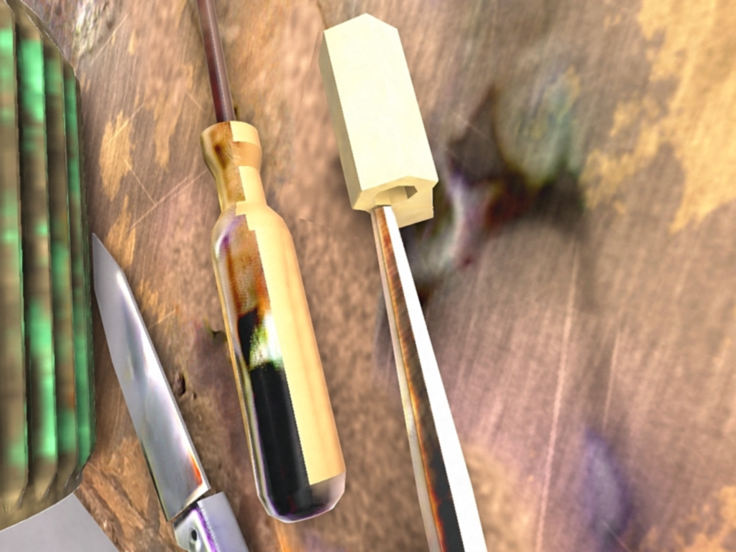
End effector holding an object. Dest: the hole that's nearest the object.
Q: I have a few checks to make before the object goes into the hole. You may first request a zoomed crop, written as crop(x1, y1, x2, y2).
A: crop(290, 150, 460, 320)
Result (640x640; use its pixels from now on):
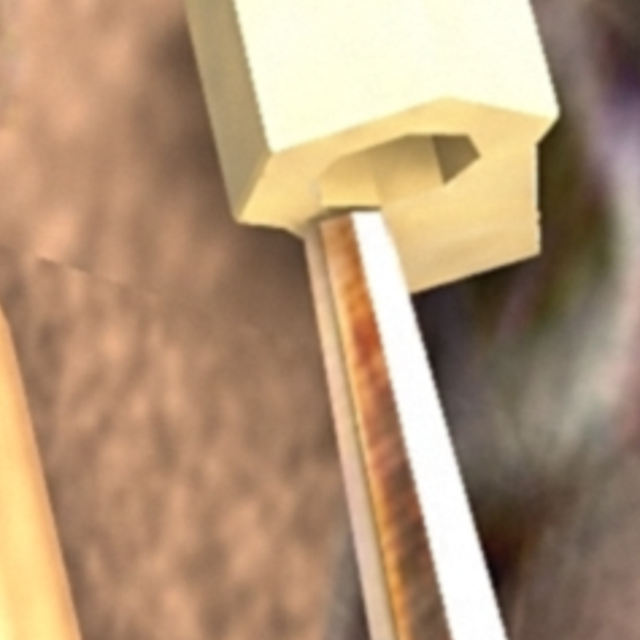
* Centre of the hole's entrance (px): (393, 171)
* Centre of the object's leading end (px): (345, 228)
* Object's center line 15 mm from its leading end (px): (392, 437)
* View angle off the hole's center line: 70°
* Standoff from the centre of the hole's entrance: 1.0 mm
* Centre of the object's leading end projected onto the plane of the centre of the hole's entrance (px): (342, 214)

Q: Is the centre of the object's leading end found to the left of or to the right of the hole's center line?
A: Left

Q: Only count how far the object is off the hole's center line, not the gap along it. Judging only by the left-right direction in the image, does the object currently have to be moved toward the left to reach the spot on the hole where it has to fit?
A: No

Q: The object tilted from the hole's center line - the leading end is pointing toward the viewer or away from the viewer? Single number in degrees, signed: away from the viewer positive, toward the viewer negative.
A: -1

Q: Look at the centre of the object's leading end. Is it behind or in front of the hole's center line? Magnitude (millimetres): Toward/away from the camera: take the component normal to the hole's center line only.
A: Behind, 5.5 mm

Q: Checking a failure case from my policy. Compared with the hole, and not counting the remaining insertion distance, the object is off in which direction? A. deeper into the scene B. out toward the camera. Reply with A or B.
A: A
